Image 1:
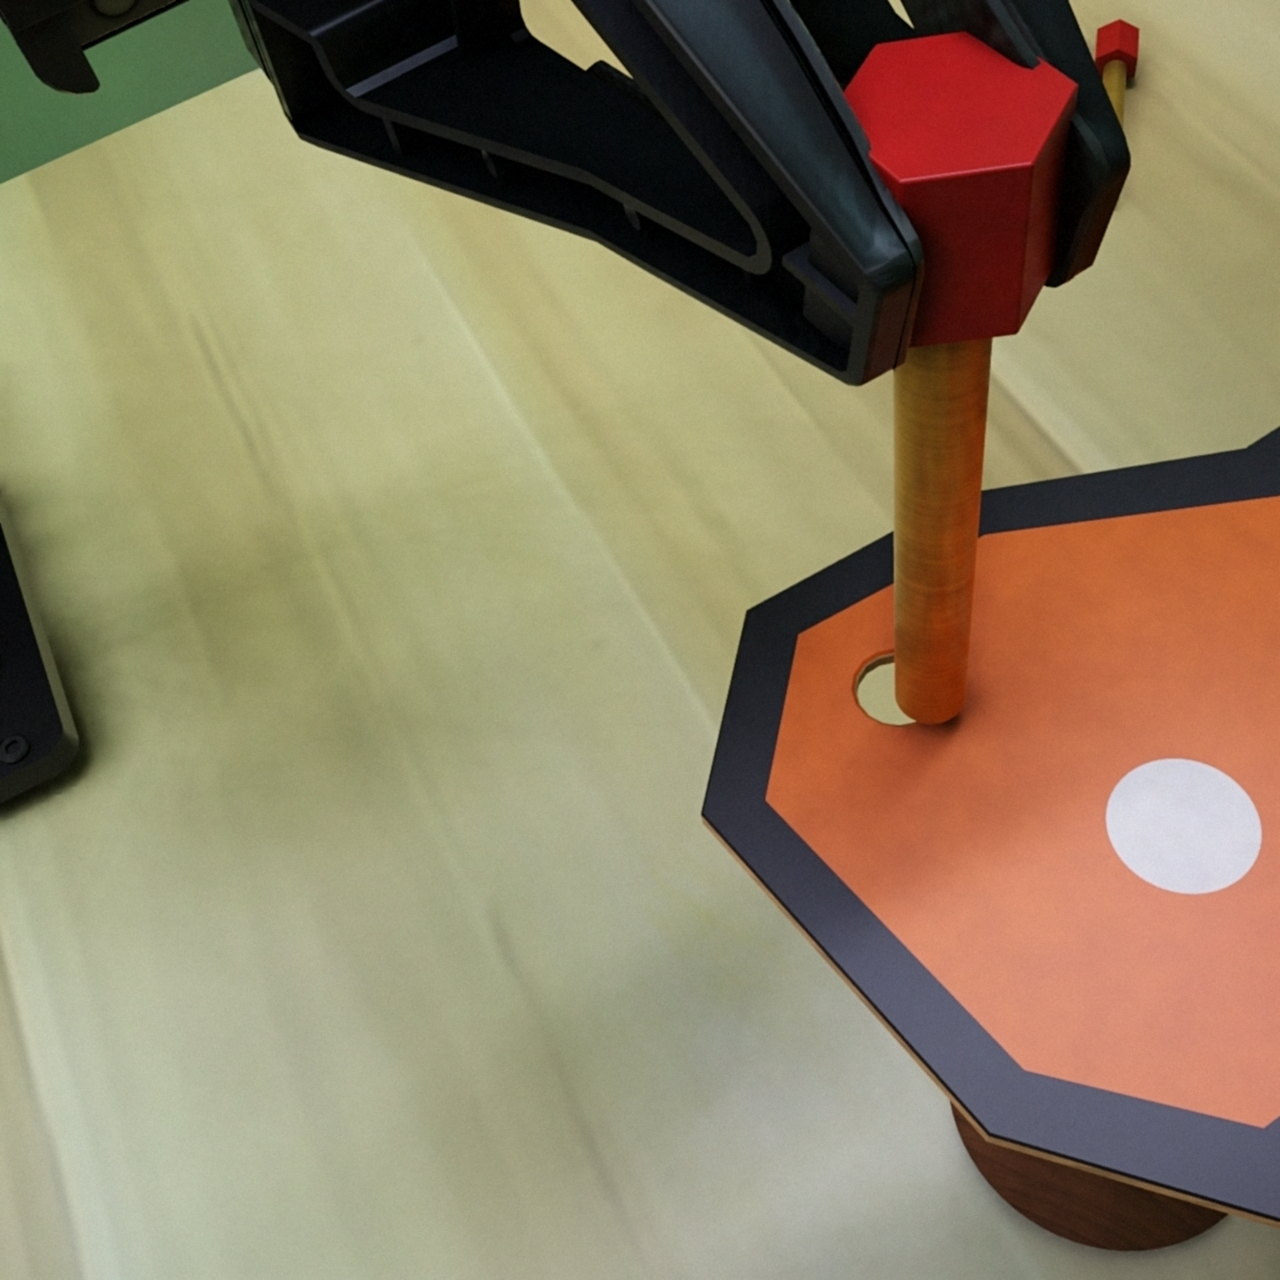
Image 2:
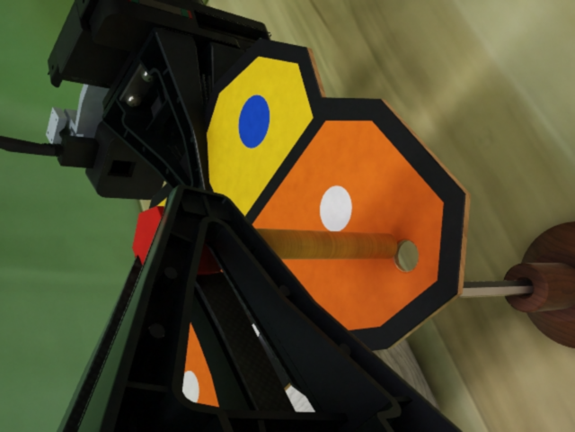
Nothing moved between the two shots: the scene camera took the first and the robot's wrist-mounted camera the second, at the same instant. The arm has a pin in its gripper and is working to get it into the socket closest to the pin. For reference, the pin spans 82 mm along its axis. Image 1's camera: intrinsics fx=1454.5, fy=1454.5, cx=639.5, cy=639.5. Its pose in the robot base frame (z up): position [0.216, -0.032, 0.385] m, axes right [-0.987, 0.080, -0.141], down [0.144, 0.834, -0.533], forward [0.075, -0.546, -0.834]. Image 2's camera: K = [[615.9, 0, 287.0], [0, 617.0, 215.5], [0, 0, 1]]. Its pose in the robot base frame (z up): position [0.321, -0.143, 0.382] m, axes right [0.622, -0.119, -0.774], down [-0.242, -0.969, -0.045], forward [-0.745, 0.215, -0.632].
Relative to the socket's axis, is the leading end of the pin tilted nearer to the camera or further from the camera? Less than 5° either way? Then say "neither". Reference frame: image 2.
neither

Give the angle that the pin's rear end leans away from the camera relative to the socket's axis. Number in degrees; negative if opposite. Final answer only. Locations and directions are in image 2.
-0.4

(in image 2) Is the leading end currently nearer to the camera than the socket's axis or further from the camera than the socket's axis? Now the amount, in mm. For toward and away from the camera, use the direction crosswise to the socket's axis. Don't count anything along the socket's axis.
3.8 mm further

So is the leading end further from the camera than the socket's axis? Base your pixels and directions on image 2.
yes
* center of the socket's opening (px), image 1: (897, 686)
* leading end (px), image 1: (929, 699)
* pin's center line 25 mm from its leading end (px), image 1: (934, 576)
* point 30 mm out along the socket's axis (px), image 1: (899, 536)
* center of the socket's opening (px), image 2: (405, 256)
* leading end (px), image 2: (390, 246)
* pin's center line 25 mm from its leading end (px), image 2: (332, 245)
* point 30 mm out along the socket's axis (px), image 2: (334, 255)
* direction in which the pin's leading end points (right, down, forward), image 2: [0.77, 0.04, 0.64]
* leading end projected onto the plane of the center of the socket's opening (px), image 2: (395, 246)
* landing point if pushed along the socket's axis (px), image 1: (929, 710)

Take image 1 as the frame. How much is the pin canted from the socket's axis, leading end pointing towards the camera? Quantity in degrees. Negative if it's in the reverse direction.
0.1

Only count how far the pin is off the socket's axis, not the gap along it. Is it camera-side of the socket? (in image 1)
Yes.
